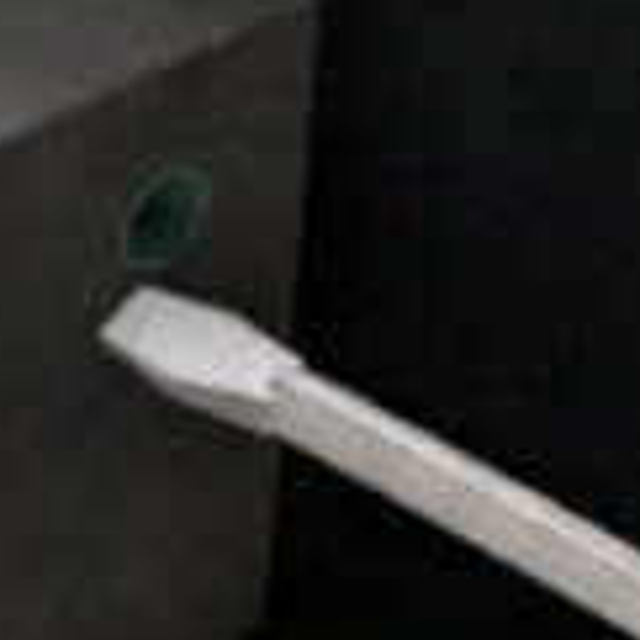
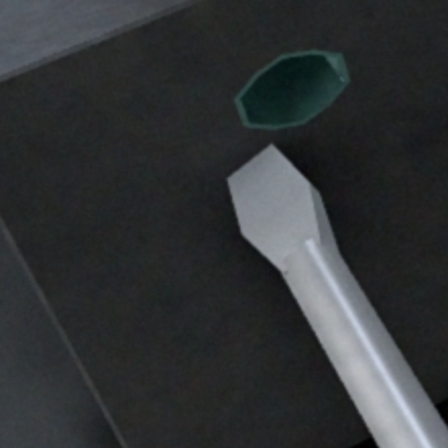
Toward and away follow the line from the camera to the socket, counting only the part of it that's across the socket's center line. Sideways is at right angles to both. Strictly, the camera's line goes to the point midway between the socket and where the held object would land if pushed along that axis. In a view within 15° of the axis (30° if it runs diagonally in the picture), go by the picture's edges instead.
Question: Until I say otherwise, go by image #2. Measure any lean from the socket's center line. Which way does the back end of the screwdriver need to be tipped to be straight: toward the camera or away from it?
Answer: The back end needs to be tipped toward the camera.
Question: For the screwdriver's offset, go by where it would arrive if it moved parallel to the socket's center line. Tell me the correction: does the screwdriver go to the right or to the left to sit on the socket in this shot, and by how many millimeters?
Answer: To the right, 6.7 millimeters
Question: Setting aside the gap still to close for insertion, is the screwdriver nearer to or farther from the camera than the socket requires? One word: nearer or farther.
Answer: farther
